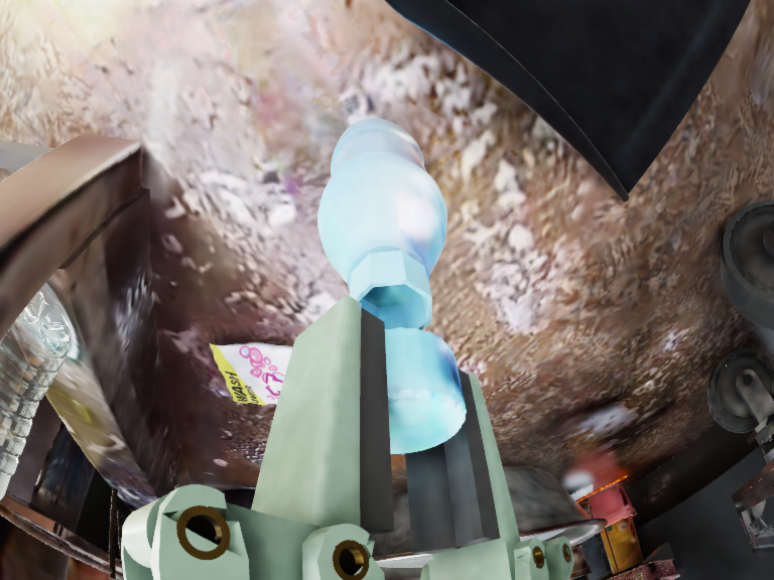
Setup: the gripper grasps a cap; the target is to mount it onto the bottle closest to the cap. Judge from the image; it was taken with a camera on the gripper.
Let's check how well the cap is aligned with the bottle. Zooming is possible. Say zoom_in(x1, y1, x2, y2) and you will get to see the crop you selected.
zoom_in(290, 210, 520, 440)
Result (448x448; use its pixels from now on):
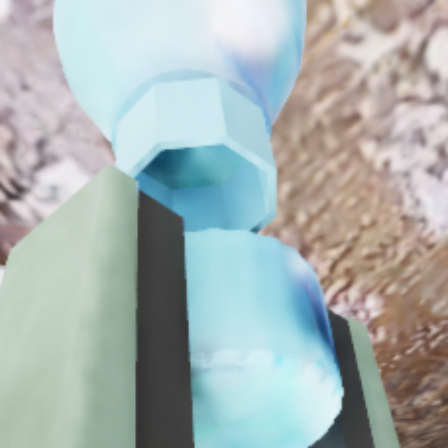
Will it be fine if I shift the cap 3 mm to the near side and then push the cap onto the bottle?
Yes. It's already straight, so go ahead.
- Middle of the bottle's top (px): (198, 202)
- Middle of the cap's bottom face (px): (208, 305)
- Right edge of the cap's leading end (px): (320, 292)
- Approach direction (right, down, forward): [-0.06, -0.62, 0.78]
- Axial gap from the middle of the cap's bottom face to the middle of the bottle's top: 19 mm
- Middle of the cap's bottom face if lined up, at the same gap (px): (207, 292)
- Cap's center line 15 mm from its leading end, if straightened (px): (218, 394)
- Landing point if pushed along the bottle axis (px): (199, 215)
